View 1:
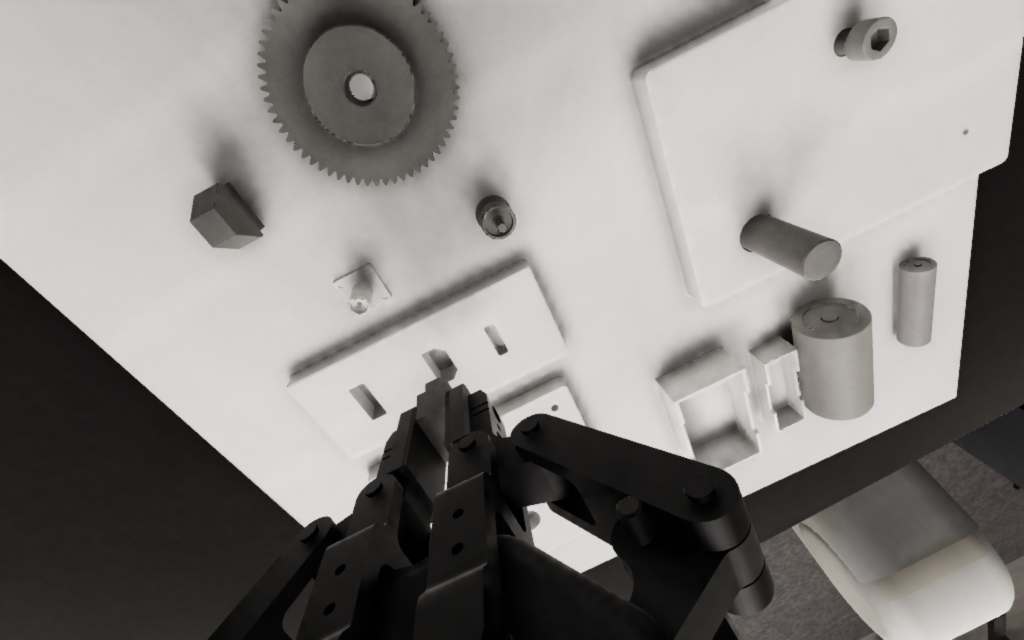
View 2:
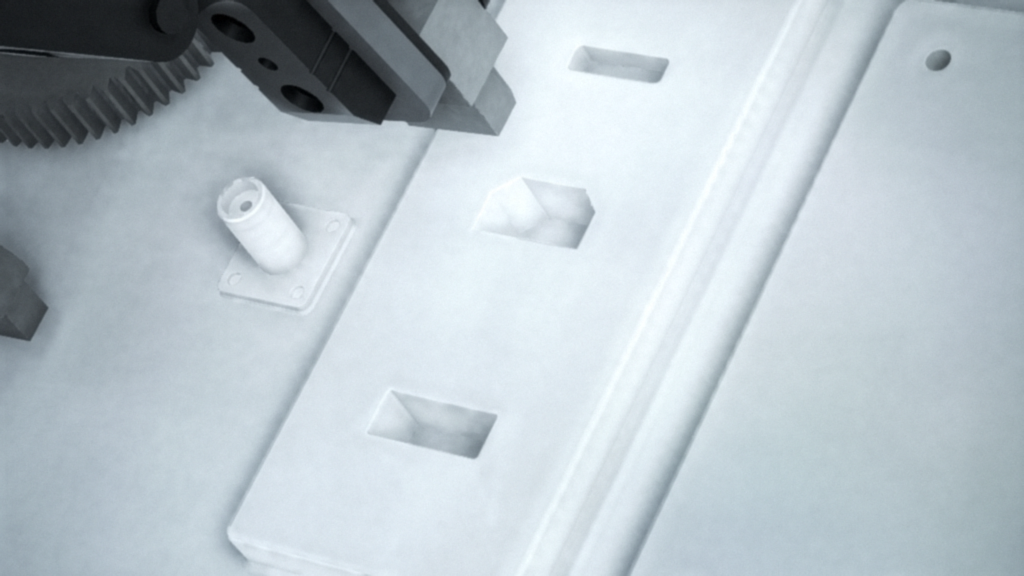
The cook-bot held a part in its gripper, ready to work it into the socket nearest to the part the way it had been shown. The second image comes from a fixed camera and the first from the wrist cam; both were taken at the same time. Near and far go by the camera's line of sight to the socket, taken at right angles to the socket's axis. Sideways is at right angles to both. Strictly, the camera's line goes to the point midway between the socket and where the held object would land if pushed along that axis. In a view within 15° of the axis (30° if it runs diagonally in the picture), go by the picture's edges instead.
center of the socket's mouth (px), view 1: [441, 365]
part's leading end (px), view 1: [444, 395]
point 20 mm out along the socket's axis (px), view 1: [443, 391]
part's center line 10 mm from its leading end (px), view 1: [445, 409]
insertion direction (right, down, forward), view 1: [-0.19, -0.45, 0.87]
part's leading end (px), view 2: [465, 108]
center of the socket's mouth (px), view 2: [537, 210]
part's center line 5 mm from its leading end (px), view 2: [448, 87]
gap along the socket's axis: 24.7 mm
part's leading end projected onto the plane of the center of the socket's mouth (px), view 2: [531, 204]
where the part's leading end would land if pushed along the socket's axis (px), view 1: [441, 362]
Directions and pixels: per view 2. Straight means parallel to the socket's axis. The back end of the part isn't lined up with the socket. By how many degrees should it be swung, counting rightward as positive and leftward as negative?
+3°
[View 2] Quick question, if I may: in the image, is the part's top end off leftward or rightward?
It is off 3° leftward.
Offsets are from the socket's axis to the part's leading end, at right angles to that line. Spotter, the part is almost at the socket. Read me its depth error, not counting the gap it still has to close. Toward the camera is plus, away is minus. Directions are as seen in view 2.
-1.7 mm
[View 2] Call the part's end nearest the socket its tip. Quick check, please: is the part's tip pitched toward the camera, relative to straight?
Yes
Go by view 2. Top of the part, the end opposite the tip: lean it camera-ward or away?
Camera-ward
